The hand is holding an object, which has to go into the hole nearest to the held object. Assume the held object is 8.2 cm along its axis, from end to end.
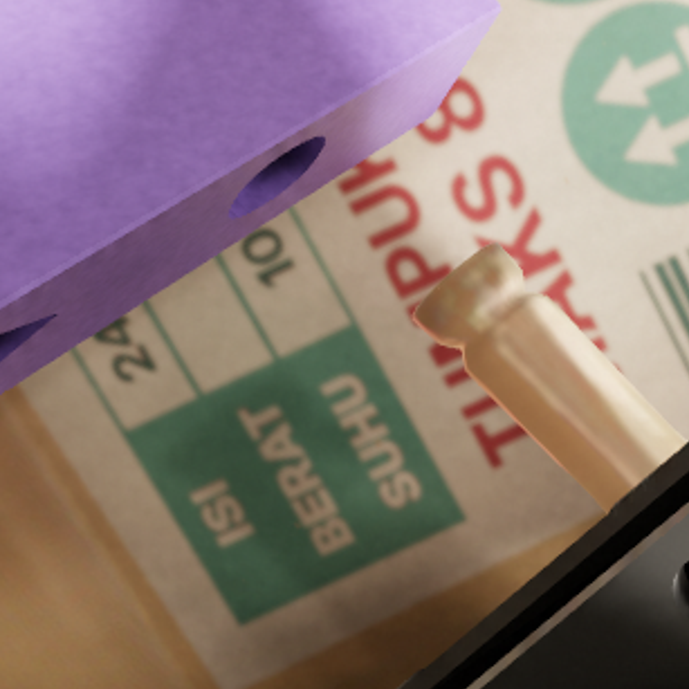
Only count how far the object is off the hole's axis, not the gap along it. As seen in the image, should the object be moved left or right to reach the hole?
Left
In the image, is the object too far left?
No
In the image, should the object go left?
Yes
